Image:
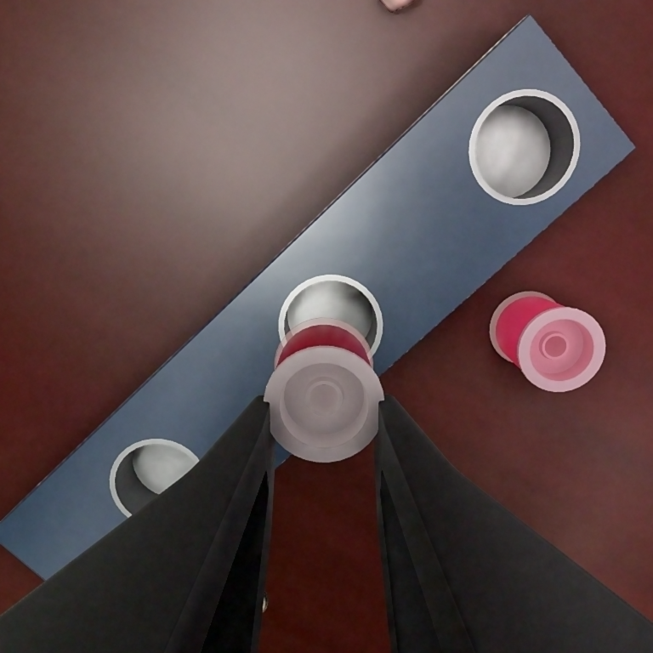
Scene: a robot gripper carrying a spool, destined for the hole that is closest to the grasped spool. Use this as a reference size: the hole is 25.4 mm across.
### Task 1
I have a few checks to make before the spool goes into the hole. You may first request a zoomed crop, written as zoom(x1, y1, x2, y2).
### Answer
zoom(230, 260, 420, 450)
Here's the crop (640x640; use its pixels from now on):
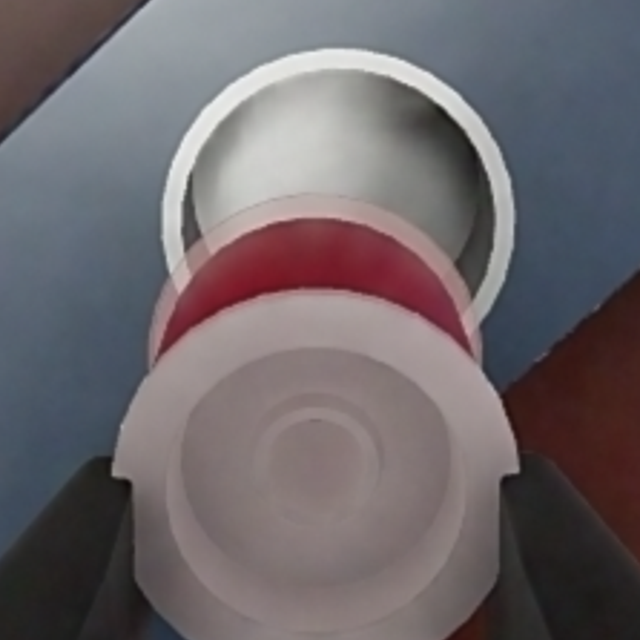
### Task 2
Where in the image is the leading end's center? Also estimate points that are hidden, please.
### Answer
(315, 353)
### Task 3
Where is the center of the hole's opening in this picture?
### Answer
(338, 224)
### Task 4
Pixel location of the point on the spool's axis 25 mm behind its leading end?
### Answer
(315, 477)
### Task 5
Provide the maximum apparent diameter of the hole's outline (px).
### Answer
316 px
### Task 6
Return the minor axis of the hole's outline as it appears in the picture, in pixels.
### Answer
306 px
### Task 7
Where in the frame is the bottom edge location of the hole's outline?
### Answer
(338, 376)
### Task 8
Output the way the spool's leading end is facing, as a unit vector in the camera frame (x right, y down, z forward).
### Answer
[-0.01, -0.22, 0.98]
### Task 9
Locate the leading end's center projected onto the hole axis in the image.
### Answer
(343, 303)
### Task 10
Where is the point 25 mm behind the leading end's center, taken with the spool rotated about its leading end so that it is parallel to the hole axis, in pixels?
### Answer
(316, 476)
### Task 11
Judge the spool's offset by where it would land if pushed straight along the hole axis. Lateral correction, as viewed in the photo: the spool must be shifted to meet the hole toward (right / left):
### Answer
Right
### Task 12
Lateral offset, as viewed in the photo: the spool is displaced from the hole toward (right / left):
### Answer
Left
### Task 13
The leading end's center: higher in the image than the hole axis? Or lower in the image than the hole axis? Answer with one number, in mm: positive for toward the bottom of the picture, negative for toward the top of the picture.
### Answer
3.5
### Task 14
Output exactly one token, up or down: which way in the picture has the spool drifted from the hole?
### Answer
down
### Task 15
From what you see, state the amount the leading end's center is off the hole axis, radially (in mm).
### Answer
4.0 mm
